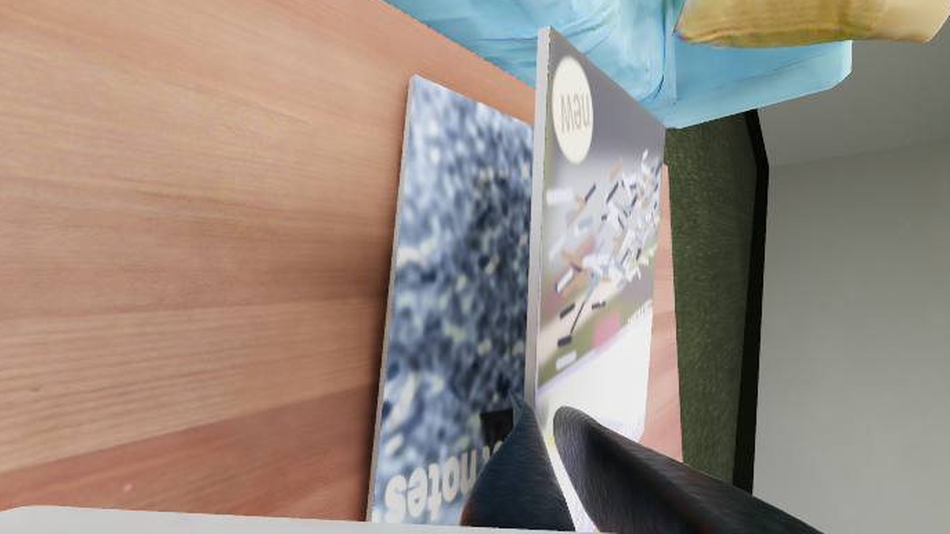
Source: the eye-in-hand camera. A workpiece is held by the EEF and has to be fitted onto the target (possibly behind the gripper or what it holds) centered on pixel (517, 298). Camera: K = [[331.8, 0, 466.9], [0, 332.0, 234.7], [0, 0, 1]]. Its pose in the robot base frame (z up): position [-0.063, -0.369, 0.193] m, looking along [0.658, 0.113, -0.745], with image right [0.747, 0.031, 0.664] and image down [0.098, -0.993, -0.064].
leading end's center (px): [608, 313]
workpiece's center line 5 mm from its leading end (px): [617, 315]
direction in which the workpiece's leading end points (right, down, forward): [-0.75, -0.08, 0.65]
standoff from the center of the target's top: 57.3 mm
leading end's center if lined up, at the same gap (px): [593, 306]

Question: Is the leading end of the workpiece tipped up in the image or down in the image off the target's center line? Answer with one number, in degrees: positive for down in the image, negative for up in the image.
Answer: -7

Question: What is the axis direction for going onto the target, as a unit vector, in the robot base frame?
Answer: [0.00, 0.00, -1.00]

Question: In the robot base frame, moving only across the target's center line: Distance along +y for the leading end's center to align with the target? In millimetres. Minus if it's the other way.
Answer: 5.3

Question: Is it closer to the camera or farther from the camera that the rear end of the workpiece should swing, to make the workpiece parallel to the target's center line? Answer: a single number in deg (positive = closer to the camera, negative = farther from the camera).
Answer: 9

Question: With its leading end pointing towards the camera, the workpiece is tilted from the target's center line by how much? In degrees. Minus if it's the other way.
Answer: 9

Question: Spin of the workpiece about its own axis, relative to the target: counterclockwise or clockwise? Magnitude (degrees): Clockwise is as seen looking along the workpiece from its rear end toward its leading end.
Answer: counterclockwise, 10°

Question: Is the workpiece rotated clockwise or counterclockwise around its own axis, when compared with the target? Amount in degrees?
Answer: counterclockwise, 10°

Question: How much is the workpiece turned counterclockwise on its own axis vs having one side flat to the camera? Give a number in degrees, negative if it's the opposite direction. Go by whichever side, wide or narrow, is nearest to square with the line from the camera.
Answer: 18

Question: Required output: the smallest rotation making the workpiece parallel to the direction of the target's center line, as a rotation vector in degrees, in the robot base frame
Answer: [-8, -8, 0]

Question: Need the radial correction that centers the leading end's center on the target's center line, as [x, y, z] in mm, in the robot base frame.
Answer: [-19.3, 5.3, 0.0]

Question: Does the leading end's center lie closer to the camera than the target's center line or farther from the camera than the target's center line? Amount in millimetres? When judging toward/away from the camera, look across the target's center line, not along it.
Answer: farther, 19.7 mm

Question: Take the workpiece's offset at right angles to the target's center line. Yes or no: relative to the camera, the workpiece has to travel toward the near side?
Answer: Yes

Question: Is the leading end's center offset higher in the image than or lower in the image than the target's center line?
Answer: lower

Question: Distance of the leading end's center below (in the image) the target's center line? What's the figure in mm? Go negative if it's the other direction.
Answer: 3.3
